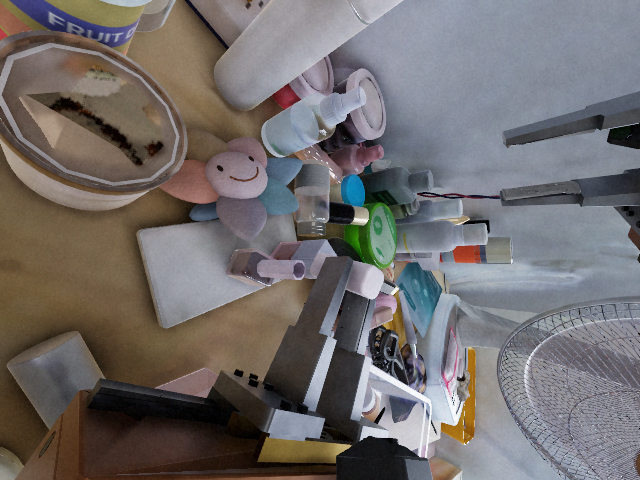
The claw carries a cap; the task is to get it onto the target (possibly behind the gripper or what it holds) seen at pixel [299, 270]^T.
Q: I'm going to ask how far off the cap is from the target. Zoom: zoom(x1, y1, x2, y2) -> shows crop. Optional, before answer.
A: zoom(250, 210, 390, 350)
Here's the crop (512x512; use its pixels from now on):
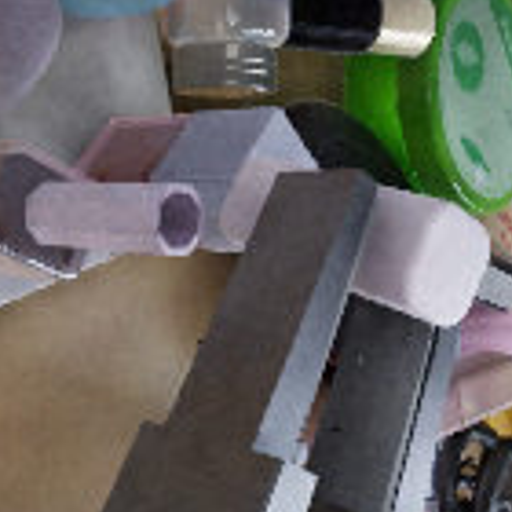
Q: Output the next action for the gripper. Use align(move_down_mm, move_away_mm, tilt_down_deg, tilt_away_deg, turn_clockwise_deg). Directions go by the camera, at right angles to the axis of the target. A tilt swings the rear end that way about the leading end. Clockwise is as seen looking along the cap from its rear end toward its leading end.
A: align(3.2, -4.1, -10, 10, 0)
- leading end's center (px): (260, 206)
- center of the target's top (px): (179, 220)
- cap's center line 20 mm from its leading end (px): (336, 230)
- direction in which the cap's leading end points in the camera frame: [-0.61, -0.11, 0.78]
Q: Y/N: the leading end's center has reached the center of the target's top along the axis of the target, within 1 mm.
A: no
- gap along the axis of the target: 16 mm
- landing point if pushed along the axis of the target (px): (195, 203)
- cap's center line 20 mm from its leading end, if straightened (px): (352, 209)
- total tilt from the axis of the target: 14 deg
